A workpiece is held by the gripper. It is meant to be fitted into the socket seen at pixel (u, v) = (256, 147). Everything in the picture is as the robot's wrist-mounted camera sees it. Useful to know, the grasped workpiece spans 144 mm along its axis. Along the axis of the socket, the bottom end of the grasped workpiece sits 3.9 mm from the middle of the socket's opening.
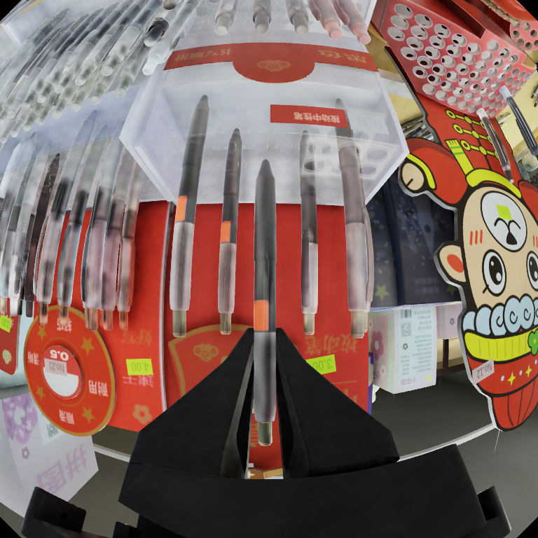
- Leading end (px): (265, 160)
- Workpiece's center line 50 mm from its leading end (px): (265, 245)
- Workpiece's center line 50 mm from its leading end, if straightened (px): (264, 246)
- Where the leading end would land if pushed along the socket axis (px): (265, 155)
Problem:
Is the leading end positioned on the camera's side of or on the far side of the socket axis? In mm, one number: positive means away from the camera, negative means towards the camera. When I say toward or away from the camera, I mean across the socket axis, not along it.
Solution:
6.8
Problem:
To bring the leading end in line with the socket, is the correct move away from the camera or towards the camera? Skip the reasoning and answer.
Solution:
Towards
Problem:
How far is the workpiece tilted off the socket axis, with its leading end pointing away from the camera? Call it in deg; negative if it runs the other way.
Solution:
1.4
